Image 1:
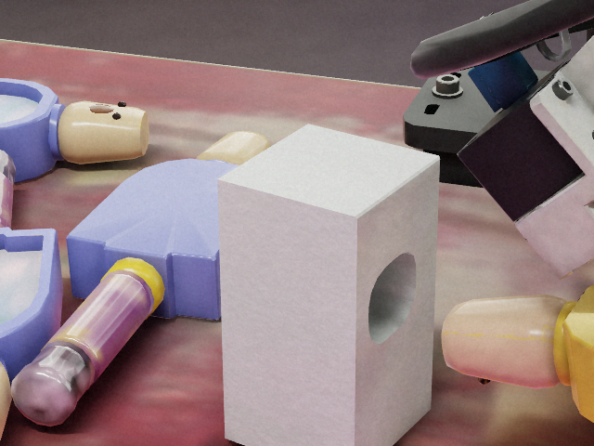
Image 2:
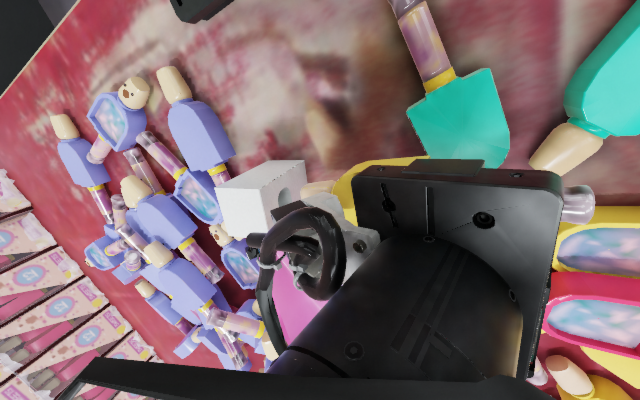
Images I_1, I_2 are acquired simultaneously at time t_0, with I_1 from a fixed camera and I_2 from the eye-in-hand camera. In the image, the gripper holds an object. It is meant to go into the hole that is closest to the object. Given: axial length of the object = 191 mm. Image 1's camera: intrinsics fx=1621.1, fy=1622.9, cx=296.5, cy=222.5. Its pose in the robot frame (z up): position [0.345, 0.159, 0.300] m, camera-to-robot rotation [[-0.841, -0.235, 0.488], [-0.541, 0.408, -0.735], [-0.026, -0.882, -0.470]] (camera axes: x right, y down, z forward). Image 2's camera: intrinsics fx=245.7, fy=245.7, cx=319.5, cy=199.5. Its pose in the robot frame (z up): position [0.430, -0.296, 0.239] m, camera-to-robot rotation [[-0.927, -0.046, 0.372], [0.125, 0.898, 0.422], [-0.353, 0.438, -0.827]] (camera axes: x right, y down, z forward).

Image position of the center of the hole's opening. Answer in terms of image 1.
(392, 297)
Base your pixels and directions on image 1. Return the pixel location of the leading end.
(452, 335)
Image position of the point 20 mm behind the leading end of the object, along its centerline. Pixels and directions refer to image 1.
(515, 339)
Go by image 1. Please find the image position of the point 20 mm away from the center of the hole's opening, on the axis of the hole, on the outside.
(453, 315)
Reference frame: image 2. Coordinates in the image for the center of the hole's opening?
(285, 202)
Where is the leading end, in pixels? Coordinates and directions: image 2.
(305, 194)
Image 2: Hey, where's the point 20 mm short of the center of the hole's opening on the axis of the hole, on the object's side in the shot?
(304, 203)
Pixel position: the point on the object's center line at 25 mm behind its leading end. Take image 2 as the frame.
(327, 195)
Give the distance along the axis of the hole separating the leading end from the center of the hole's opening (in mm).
17.7
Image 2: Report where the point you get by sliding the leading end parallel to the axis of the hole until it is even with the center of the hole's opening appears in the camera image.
(289, 194)
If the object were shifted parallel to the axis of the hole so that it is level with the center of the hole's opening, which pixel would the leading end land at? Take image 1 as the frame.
(399, 319)
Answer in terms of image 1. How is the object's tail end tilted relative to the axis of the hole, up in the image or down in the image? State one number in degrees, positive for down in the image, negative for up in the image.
-12
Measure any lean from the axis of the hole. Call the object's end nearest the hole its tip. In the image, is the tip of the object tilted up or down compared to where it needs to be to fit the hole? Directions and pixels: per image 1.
down
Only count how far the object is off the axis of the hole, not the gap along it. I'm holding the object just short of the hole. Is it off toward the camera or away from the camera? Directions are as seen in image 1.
It's off away from the camera.
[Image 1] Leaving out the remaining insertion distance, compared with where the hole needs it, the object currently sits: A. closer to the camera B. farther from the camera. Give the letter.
B
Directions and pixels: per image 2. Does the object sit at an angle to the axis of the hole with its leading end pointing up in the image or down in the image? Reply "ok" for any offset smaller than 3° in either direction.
ok
